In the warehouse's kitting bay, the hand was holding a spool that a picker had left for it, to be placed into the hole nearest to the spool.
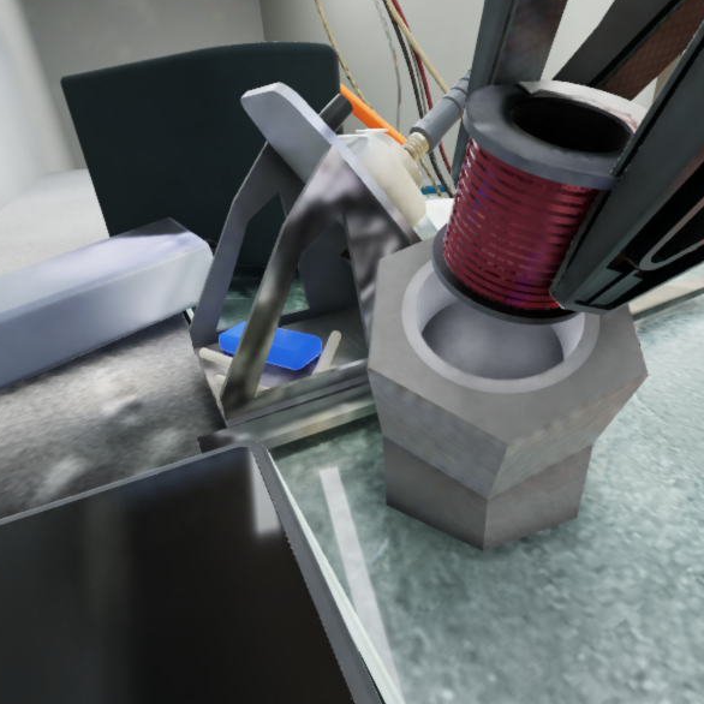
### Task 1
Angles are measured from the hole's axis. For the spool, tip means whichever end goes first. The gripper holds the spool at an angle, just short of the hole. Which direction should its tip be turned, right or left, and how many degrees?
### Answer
Right, 9 degrees

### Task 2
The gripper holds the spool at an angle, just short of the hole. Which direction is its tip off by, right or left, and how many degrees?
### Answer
Left, 9 degrees

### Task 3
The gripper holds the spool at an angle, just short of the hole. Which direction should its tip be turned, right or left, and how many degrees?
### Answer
Right, 9 degrees

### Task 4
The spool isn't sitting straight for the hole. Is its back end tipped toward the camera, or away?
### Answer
Away

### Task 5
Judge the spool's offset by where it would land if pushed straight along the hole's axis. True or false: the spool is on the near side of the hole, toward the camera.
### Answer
False

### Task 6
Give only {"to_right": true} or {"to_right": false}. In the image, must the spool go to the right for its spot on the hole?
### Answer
{"to_right": false}

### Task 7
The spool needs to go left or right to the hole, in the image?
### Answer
Left
